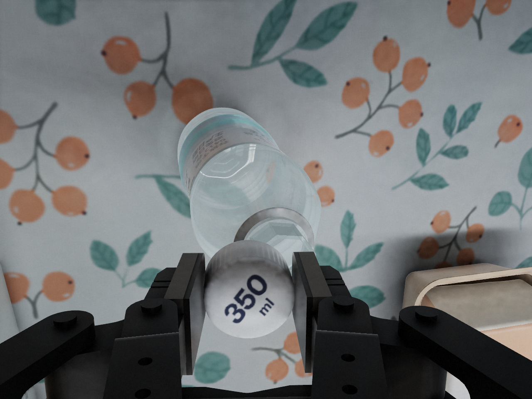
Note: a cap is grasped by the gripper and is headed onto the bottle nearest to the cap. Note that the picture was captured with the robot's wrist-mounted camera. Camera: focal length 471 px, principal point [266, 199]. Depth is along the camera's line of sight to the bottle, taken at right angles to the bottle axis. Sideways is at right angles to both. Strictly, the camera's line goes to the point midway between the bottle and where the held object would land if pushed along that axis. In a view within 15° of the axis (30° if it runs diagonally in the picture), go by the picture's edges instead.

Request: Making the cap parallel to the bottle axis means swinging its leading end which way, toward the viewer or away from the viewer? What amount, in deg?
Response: toward, 6°
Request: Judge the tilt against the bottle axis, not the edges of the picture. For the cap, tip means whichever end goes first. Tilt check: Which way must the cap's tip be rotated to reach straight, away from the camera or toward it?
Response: The tip must be rotated 6° toward the camera.
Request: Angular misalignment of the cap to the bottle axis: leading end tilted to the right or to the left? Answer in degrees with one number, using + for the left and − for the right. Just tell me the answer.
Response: -5
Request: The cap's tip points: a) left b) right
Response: b
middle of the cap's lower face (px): [247, 279]
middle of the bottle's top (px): [284, 264]
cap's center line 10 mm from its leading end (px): [249, 293]
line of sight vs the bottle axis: 33°
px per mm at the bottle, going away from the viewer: 2.4
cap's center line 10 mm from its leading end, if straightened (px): [253, 294]
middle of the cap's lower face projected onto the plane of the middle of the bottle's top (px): [245, 273]
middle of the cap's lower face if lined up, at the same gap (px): [286, 269]
